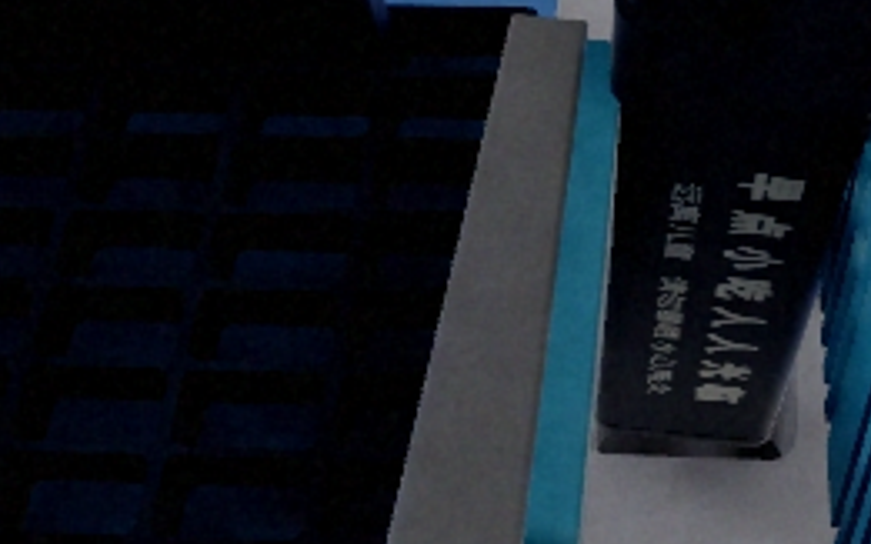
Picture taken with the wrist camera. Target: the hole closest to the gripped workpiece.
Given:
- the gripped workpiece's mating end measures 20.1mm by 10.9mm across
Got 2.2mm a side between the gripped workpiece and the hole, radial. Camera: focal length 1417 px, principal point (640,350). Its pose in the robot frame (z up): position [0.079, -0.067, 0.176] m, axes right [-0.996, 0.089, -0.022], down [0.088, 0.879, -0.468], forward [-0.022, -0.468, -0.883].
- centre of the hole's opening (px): (690,396)
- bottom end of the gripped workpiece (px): (683,398)
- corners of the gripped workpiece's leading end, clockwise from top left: (599,346), (774,364), (769,452), (589,433)
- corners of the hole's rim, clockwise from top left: (588,334), (796,341), (797,461), (579,453)
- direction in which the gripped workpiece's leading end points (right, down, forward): [-0.05, 0.44, 0.89]
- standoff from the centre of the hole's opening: 3 mm
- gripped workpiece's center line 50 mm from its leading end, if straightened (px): (686,129)
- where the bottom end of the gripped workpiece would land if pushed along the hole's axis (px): (683,411)
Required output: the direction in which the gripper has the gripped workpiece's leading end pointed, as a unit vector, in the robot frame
[0.07, -0.03, -1.00]
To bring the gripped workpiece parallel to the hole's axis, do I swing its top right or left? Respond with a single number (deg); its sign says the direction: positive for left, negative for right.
4
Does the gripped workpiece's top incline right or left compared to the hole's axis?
right
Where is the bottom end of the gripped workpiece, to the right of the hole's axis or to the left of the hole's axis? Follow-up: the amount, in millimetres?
left, 1 mm
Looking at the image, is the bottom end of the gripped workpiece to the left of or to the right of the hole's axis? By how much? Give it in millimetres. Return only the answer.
left, 1 mm
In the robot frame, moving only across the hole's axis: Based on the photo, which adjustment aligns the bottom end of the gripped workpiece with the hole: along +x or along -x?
-x
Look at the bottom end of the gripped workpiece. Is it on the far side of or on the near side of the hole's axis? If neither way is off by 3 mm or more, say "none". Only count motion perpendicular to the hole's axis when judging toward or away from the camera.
none
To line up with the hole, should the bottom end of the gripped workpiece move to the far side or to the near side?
far side
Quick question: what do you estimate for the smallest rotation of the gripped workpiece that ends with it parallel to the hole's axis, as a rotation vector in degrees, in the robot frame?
[2, 4, 0]
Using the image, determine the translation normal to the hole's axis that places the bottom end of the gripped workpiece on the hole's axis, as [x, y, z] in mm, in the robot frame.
[-1.0, -1.8, 0.0]
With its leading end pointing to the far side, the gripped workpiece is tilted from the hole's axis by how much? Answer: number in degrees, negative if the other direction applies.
1
